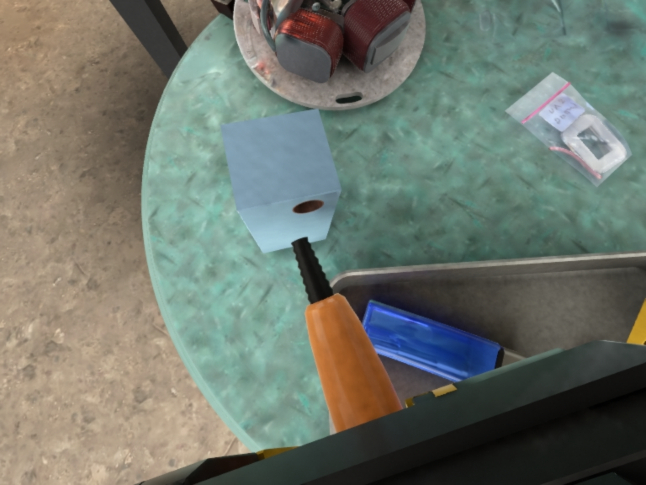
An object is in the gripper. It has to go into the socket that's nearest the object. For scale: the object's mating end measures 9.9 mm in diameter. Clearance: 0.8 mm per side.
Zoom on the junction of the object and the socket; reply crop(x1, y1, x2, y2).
crop(170, 180, 380, 390)
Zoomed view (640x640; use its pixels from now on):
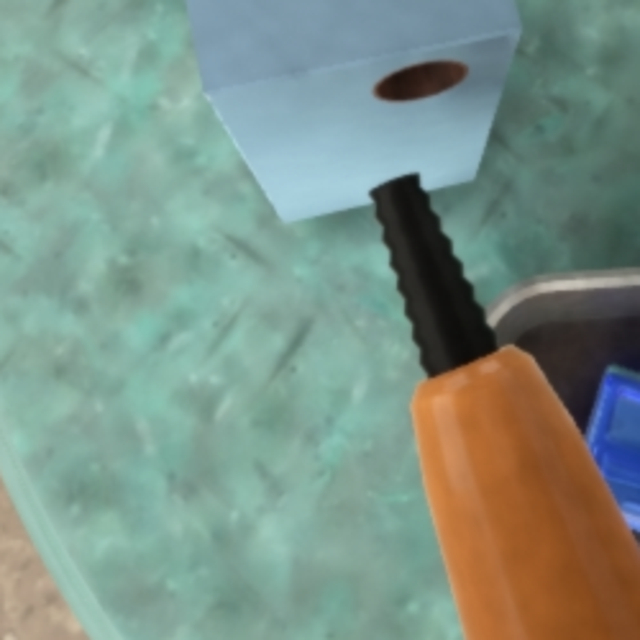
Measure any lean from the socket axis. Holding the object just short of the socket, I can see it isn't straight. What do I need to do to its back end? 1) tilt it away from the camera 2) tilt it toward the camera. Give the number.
2
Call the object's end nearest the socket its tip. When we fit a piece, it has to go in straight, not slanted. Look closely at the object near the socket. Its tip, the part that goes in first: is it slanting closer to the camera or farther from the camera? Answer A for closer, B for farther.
A
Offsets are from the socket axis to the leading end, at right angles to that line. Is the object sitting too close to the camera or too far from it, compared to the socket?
Too close
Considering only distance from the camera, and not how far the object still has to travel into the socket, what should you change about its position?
Move it farther from the camera
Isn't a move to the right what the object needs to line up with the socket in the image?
Yes
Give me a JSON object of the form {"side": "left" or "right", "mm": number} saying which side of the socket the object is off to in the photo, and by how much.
{"side": "left", "mm": 6.3}
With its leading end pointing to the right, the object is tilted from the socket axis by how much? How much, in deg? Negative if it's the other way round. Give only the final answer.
-7
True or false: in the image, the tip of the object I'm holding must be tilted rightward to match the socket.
True
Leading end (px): (392, 180)
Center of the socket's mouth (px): (420, 82)
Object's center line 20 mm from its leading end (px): (453, 336)
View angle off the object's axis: 79°
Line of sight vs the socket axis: 69°
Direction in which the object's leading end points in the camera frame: [-0.37, -0.92, 0.15]
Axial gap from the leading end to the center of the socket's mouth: 12.2 mm
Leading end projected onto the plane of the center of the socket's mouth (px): (370, 88)
